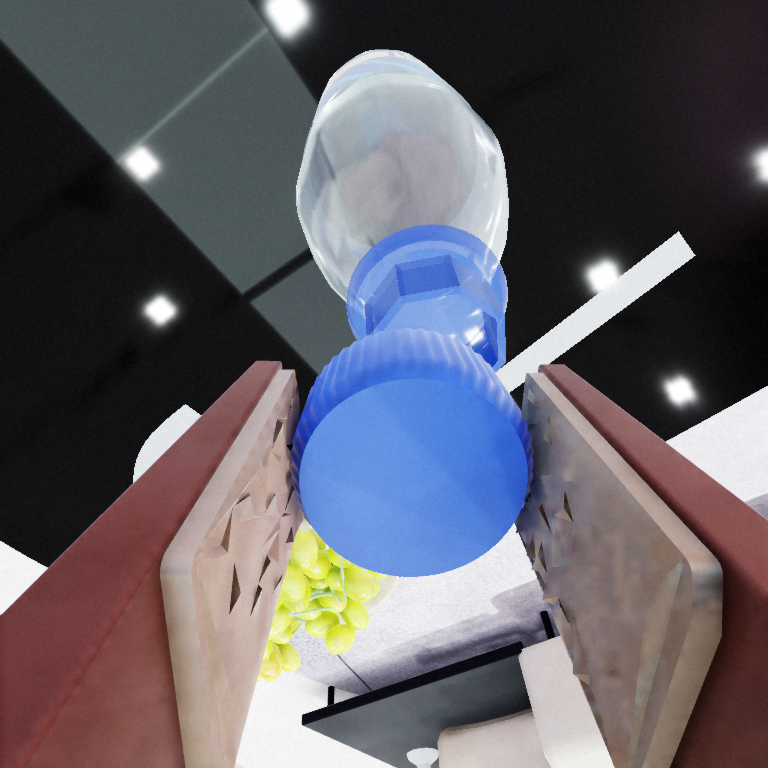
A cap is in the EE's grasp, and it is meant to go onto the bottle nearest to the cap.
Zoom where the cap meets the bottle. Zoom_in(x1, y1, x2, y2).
zoom_in(160, 200, 590, 630)
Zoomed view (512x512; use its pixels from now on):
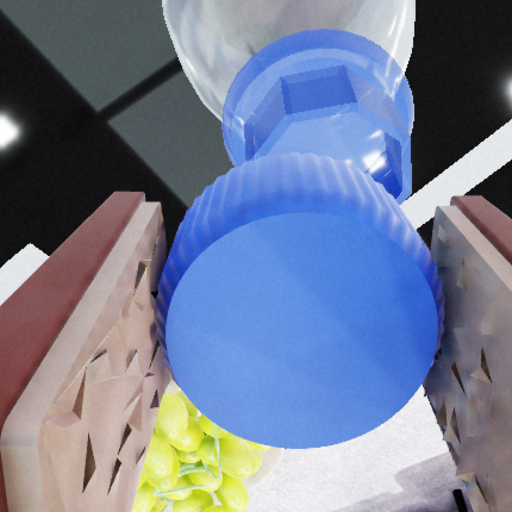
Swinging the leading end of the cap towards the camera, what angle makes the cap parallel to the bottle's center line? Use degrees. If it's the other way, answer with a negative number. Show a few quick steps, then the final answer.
If it were straight, the cap would be seen about 43° from end-on
It's seen about 26° from end-on
Its tail end leans 43 - 26 = 17° nearer to the camera, so its leading end points further from the camera
Answer: 17
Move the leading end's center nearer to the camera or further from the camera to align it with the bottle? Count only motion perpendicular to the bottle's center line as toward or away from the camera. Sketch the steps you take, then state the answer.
Leading end at (293, 270), bottle at (331, 179)
Gap along the axis ≈ 16.7 mm
Pushed straight on, it lands at (284, 194)
Its miss has a component of 5.4 px further from the camera
Scale that way ≈ 5.63 px/mm
Offset = 5.4 / 5.63 = 1.0 mm
Answer: nearer
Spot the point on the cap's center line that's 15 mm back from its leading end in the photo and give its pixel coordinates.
(301, 334)
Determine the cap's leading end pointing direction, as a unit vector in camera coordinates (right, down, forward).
[-0.01, -0.35, 0.94]
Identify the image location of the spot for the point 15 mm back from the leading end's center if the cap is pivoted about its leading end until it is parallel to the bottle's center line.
(305, 367)
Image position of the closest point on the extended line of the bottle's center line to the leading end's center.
(349, 255)
